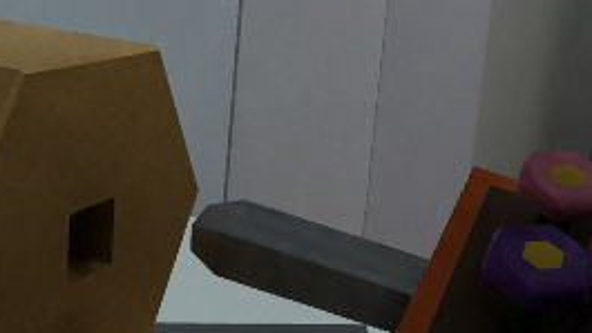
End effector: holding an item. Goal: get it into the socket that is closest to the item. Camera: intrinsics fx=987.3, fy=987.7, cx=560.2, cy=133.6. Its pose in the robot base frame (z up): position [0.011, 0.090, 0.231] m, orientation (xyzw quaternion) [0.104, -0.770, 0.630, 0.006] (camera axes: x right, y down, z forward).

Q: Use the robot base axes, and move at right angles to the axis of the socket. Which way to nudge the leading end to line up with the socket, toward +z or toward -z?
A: -z

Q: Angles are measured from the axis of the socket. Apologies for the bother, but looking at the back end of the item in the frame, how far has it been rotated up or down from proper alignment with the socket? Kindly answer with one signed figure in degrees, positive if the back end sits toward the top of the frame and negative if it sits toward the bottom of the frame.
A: -7°

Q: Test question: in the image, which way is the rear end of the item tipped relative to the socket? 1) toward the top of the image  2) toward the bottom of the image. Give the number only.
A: 2

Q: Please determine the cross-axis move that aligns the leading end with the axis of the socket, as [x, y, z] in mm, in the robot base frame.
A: [0.0, 5.2, -2.0]

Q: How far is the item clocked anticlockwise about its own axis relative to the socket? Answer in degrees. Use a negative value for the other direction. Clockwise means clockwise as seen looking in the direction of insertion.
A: 21

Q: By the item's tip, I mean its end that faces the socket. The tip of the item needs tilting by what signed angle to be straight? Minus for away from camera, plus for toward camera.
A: -7°

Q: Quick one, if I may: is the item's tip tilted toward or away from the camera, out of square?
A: Toward

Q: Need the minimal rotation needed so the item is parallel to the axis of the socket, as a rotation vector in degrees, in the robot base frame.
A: [0, 9, -4]

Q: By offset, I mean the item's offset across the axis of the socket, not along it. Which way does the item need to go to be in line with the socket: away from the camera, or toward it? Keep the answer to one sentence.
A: It needs to go toward the camera.

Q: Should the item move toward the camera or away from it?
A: toward

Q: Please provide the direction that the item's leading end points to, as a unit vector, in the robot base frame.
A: [0.98, 0.07, 0.16]

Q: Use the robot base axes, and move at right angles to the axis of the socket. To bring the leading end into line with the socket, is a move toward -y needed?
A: no

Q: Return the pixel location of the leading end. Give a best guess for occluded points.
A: (198,227)

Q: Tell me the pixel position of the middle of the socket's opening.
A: (91,240)

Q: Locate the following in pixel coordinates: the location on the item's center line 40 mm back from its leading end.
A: (518,331)

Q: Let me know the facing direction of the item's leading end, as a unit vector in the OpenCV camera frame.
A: [-0.95, -0.31, 0.02]

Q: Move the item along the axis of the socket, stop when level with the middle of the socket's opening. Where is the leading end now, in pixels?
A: (119,211)

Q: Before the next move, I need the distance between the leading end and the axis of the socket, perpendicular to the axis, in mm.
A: 6 mm
